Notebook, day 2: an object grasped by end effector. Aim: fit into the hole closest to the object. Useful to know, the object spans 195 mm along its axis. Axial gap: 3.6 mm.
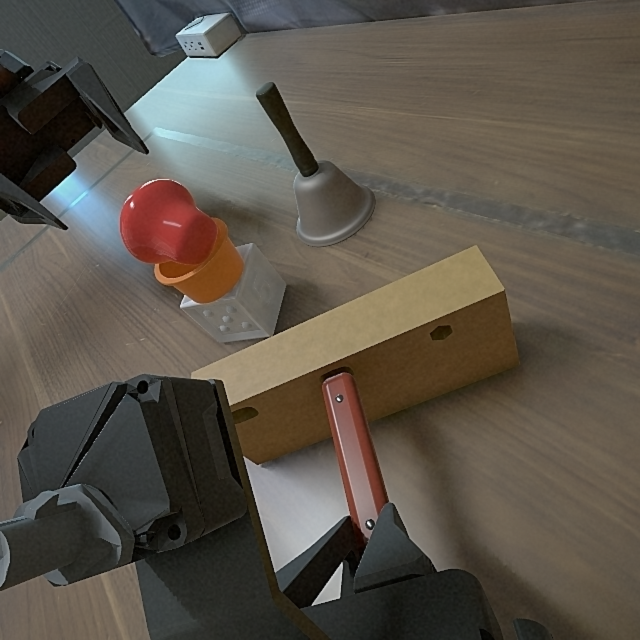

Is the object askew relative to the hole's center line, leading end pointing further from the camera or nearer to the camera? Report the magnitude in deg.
Nearer, 7°
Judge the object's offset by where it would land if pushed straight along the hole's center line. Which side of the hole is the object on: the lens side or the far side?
the lens side
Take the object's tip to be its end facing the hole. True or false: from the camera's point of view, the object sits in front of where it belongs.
True
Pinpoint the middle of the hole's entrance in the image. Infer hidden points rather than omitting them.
(336, 376)
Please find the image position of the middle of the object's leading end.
(337, 377)
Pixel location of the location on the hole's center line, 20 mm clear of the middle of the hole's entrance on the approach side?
(344, 409)
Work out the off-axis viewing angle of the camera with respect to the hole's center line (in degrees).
55°
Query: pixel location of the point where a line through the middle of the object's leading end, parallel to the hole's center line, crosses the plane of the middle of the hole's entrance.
(335, 371)
